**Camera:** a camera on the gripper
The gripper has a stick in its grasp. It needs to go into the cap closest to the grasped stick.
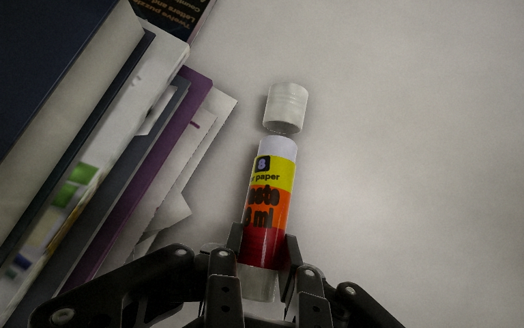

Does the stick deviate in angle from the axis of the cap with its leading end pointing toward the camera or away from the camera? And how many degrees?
away, 9°

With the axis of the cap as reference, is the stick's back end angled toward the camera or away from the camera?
toward

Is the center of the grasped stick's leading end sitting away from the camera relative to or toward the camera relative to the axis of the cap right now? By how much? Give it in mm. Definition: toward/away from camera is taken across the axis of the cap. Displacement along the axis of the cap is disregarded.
Unclear from this view: somewhere between 11.0 mm toward and 1.0 mm toward. A closer look or another angle would help.

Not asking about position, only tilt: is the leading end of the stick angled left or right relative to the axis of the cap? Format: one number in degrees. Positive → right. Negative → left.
0

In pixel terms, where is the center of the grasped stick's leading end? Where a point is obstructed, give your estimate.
(279, 142)

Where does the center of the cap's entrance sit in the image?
(281, 127)

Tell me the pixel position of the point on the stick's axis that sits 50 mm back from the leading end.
(266, 211)

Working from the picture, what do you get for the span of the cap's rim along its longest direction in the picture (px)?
37 px

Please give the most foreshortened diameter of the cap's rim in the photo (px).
12 px

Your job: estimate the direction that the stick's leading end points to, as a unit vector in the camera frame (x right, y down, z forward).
[0.19, -0.93, 0.31]

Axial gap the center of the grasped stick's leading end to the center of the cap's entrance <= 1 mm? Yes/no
no

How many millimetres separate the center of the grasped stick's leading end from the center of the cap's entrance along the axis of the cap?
11.8 mm

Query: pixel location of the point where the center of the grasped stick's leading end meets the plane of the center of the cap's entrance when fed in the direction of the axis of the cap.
(282, 126)
